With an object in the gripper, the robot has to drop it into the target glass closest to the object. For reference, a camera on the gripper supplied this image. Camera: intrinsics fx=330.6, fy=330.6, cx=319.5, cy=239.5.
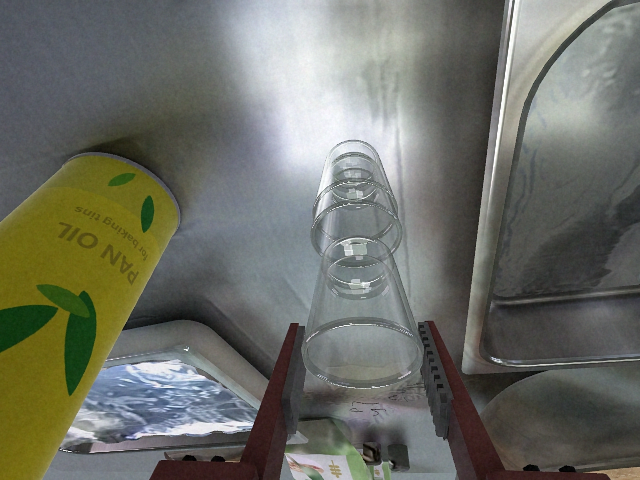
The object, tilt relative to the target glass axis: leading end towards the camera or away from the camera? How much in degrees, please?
away, 5 degrees

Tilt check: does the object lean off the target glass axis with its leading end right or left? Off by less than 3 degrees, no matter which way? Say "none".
none

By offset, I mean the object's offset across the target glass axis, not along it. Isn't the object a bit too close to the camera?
No

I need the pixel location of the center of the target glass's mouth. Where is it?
(355, 238)

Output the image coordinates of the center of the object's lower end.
(356, 261)

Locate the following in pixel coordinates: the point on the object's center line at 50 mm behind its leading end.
(361, 338)

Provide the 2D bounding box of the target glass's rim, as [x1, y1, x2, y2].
[314, 205, 399, 266]

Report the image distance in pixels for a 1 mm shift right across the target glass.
1.8

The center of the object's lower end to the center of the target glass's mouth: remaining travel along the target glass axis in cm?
1.01 cm

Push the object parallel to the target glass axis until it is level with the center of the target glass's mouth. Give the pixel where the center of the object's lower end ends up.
(356, 248)

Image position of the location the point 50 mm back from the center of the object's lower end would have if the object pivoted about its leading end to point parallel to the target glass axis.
(360, 343)
